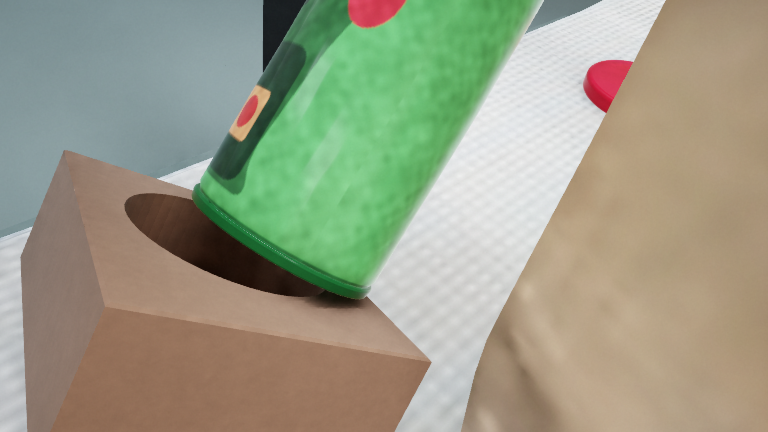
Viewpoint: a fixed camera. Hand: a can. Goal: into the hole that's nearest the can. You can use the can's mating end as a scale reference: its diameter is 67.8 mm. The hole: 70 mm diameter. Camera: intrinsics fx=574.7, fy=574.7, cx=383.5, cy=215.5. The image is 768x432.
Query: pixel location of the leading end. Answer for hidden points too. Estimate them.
[281, 244]
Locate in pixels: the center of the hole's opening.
[231, 241]
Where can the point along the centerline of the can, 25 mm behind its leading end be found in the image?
[320, 181]
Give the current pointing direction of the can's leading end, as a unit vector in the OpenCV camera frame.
[-0.53, 0.85, 0.03]
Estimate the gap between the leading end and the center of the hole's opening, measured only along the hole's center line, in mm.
6 mm
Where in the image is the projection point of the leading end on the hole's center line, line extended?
[238, 226]
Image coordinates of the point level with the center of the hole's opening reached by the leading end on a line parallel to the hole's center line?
[274, 259]
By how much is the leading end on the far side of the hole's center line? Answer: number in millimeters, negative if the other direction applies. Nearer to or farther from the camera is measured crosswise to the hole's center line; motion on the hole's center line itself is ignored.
1
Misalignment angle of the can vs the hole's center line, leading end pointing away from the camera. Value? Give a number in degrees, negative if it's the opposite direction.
-5
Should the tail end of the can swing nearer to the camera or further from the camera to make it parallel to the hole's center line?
nearer
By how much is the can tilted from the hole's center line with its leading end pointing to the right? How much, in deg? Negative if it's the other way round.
-6
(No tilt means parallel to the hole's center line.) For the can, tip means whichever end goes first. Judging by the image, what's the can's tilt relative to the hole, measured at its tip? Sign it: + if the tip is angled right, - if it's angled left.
-6°
